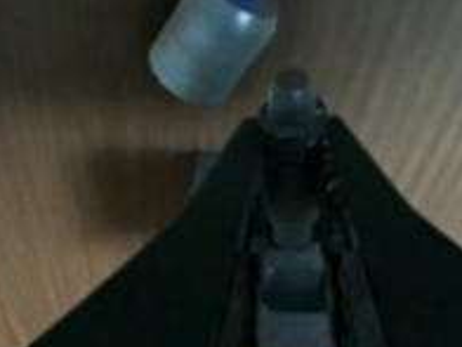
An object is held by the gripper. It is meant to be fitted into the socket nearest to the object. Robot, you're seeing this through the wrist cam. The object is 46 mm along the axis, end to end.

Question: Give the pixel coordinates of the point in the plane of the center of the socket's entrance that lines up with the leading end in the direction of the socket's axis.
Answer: (283, 280)
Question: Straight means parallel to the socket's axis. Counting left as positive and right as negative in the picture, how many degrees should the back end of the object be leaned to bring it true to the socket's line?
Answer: -4°
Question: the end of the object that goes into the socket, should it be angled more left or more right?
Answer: left
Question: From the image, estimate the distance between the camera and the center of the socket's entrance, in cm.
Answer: 13.4 cm
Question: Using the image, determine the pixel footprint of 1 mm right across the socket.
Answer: 4.4
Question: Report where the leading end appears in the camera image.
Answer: (291, 229)
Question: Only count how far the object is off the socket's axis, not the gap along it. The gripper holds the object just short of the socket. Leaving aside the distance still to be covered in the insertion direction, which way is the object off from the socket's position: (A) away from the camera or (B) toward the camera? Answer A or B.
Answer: A
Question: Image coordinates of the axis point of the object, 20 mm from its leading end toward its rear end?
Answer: (292, 178)
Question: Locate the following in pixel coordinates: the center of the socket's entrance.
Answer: (298, 290)
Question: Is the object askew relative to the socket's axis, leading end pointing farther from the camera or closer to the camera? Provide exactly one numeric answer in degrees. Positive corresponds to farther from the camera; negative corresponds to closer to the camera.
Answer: 9
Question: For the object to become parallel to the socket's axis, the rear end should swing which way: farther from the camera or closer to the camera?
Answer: farther
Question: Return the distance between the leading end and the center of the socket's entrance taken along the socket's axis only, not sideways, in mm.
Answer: 20.9
